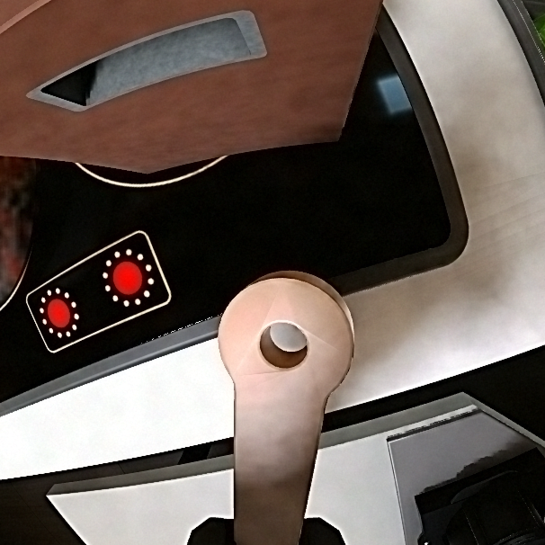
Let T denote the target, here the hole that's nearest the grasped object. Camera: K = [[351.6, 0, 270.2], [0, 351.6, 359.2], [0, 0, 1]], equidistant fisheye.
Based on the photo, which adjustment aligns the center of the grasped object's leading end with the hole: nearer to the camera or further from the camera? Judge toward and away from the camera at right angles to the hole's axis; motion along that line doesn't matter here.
Nearer

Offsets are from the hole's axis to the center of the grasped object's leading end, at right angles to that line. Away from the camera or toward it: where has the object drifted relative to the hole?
Away from it

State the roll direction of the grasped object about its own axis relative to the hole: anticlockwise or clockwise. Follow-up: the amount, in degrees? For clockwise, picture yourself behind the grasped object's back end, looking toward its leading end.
Anticlockwise, 4.8°

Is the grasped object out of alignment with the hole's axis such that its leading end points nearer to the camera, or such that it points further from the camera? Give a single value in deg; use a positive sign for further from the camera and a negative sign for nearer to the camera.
-2.2

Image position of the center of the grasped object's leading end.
(292, 273)

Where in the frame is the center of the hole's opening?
(143, 65)

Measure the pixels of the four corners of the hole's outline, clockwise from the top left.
(37, 90), (233, 16), (252, 56), (86, 107)

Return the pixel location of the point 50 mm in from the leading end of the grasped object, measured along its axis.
(272, 499)

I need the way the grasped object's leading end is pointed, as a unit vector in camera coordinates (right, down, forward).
[0.07, -0.92, -0.39]

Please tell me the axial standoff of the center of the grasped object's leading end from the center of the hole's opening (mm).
33.0 mm

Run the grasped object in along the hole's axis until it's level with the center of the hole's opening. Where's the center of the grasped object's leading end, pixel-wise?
(267, 80)
